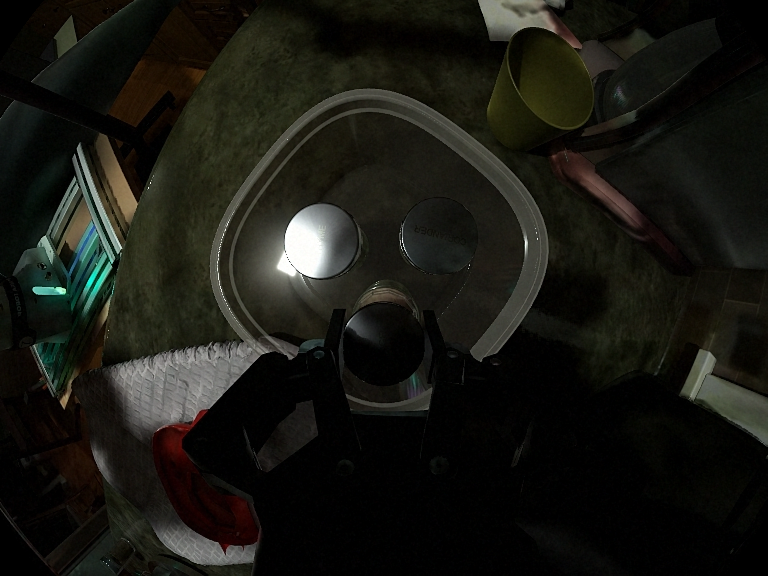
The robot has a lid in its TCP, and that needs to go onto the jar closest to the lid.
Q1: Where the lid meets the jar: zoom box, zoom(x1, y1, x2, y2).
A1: zoom(310, 250, 460, 400)
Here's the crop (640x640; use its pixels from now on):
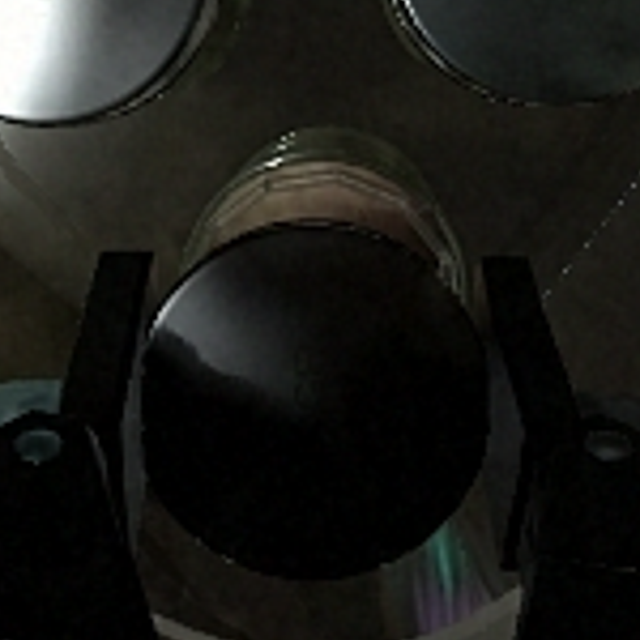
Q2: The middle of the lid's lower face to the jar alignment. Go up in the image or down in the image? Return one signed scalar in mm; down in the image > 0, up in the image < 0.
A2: -9.0
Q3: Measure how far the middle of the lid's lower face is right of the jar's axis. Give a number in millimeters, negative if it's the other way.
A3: -0.9
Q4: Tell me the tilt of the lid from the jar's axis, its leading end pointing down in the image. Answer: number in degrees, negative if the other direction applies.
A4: 7
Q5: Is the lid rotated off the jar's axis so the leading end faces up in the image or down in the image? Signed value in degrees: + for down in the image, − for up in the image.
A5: 7
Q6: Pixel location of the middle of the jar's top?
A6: (320, 316)
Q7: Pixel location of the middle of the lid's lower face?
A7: (312, 390)
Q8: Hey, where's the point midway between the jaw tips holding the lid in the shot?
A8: (308, 313)
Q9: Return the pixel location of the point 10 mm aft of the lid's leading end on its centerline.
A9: (311, 402)
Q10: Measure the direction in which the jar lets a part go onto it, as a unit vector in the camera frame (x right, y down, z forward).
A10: [0.03, -0.08, 1.00]
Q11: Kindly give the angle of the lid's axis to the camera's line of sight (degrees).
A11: 8
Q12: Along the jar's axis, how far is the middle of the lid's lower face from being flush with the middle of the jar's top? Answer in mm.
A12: Unclear from nearly end-on: roughly 0 to 16 mm. A look from the side would settle it.
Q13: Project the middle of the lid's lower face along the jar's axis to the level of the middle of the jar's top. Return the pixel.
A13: (313, 382)
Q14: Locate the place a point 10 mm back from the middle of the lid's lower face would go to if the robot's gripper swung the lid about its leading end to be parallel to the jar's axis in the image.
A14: (310, 411)
